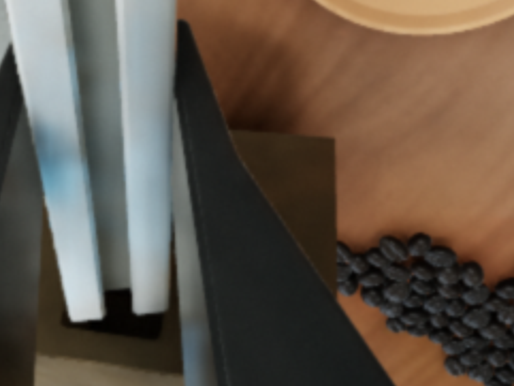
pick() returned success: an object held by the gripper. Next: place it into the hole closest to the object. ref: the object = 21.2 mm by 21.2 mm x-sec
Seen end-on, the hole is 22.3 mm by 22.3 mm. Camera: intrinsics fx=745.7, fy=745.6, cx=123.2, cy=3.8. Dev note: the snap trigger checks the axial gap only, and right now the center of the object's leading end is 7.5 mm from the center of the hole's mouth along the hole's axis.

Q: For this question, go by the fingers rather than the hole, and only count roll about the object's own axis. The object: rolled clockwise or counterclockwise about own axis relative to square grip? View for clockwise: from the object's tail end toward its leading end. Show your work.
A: Across its leading end, its midline runs from x=66, y=273 to x=163, y=263
Square in the fingers, that would run from x=66, y=268 to x=163, y=267
So it's rolled about 6° counterclockwise
Answer: Counterclockwise

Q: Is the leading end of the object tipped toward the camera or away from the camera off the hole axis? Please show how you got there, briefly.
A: If it were straight, the object would be seen about 31° from end-on
It's seen about 25° from end-on
Its tail end leans 31 - 25 = 6° toward the camera, so its leading end points away from the camera
Answer: Away

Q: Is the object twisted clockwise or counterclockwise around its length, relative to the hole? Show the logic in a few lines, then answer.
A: Across its leading end, its midline runs from x=66, y=273 to x=163, y=263
Matched to the hole, that would run from x=68, y=260 to x=162, y=276
So it's rolled about 17° counterclockwise
Answer: Counterclockwise

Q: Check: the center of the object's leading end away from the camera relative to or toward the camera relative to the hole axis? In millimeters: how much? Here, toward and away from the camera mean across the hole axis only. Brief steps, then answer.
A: Leading end at x=115, y=268, hole at x=118, y=285
Gap along the axis ≈ 7.5 mm
Pushed straight in, it lands at x=119, y=286
Its miss has a component of 0.6 px toward the camera
Scale that way ≈ 4.08 px/mm
Offset = 0.6 / 4.08 = 0.1 mm
Answer: 0.1 mm toward
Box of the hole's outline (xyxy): [58, 236, 174, 341]
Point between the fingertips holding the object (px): x=111, y=48
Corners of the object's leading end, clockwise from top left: x=64, y=229, x=156, y=219, x=169, y=310, x=69, y=322
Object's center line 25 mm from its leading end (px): x=110, y=210
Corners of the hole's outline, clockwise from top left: x=83, y=236, x=174, y=247, x=159, y=341, x=58, y=326
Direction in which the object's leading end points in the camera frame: [0.03, 0.70, 0.71]
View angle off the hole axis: 30 degrees
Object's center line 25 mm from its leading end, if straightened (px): x=99, y=200
